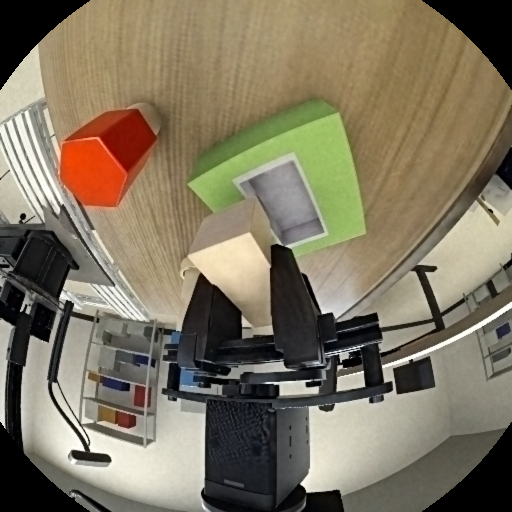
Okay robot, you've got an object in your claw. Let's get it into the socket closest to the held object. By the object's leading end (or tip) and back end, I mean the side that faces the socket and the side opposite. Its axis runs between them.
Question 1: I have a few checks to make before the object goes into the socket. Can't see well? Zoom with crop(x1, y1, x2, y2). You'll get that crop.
crop(110, 120, 360, 370)
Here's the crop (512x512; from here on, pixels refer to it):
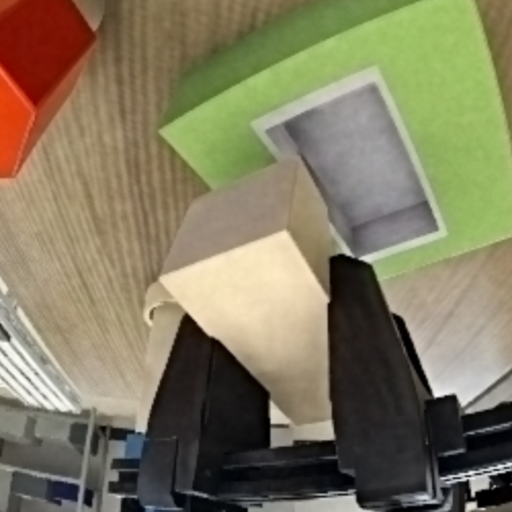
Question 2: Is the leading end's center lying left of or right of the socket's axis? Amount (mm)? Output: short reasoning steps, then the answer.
Leading end at (301, 270), socket at (364, 185)
Gap along the axis ≈ 35.2 mm
Pushed straight in, it lands at (298, 184)
Its miss has a component of 65.4 px left
Scale that way ≈ 3.07 px/mm
Offset = 65.4 / 3.07 = 21.3 mm
Answer: Left, 21.3 mm
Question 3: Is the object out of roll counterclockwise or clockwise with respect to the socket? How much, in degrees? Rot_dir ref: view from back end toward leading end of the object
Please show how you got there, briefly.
Across its leading end, its midline runs from (254, 284) to (352, 253)
Matched to the socket, that would run from (255, 286) to (351, 252)
So it's rolled about 2° clockwise
Answer: Clockwise, 2°
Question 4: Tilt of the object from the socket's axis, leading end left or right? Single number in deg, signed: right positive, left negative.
4
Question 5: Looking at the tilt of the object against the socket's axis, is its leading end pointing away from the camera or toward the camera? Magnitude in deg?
Away, 12°
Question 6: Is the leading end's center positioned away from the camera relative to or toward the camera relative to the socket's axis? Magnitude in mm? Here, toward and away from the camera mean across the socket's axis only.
Toward, 3.6 mm
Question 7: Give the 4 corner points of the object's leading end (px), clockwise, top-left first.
(192, 198), (298, 152), (389, 328), (303, 349)
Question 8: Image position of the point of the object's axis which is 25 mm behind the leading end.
(293, 342)
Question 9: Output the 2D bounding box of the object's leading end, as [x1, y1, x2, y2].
[192, 152, 389, 349]
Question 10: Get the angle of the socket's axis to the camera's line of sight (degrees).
42°
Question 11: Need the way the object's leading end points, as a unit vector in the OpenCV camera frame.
[0.08, -0.67, 0.73]
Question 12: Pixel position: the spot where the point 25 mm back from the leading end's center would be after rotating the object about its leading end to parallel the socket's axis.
(304, 353)
